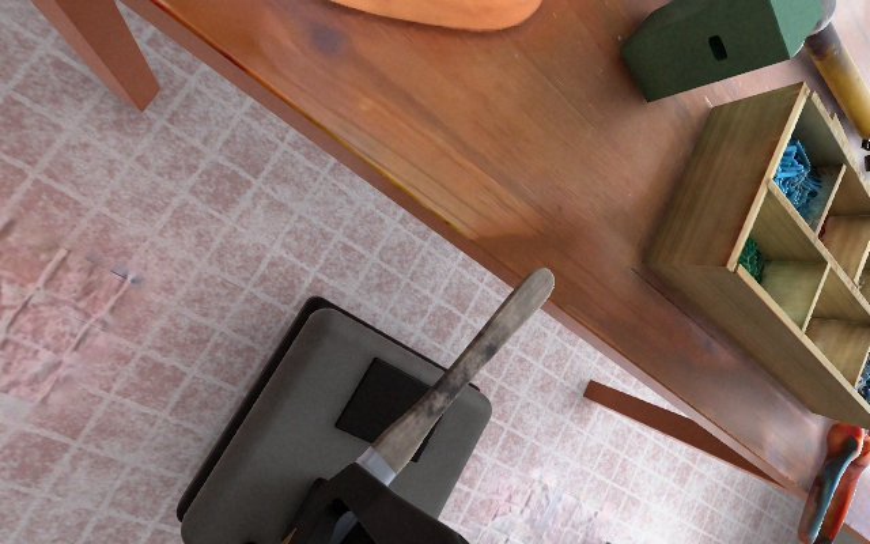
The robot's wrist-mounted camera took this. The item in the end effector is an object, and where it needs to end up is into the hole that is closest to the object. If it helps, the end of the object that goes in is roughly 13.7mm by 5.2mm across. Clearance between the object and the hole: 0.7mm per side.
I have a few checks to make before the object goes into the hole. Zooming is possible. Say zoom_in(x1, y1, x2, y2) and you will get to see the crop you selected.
zoom_in(390, 0, 850, 460)
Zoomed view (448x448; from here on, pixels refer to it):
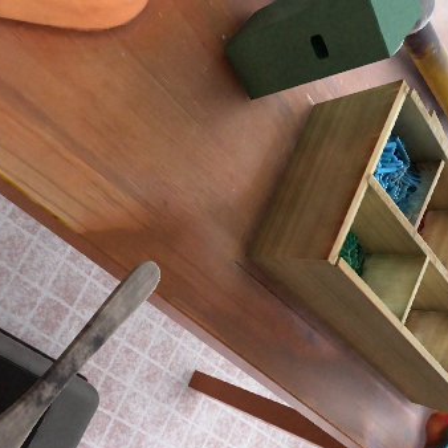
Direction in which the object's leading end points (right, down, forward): [0.66, -0.60, 0.46]
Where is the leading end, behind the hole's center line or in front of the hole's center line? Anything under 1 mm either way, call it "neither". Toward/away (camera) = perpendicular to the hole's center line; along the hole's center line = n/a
In front
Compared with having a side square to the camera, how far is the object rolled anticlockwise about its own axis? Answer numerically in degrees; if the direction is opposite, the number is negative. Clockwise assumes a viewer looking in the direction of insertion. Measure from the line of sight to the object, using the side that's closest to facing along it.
-28
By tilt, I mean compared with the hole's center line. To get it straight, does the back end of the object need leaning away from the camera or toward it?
Away from the camera
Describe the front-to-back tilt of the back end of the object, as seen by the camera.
Leaning toward the camera
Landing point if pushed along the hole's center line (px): (333, 41)
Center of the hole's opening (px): (319, 47)
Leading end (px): (154, 266)
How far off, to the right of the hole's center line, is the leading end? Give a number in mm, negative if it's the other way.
4.0
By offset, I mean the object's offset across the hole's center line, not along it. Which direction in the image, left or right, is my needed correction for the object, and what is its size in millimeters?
Left, 4.0 mm
